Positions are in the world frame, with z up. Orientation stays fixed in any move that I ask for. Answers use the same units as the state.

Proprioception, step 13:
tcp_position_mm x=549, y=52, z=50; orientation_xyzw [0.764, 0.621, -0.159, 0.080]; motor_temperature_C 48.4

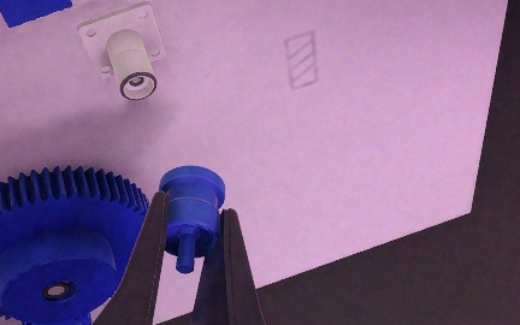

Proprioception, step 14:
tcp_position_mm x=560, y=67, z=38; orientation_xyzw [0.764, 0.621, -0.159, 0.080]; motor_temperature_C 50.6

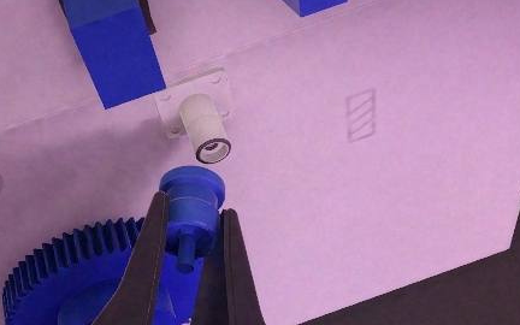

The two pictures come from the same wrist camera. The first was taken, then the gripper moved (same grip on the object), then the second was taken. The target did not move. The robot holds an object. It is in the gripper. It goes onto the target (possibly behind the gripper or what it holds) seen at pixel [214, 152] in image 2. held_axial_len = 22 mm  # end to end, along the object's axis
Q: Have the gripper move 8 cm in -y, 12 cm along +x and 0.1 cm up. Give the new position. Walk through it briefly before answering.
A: Now at x=560, y=67, z=38
Move by x=120, y=-80, z=1
x: 560 + 120 = 680
y: 67 - 80 = -13
z: 38 + 1 = 39
So: x=680, y=-13, z=39
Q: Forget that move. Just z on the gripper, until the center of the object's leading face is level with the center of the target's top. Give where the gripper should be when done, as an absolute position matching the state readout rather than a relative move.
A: x=560, y=67, z=33
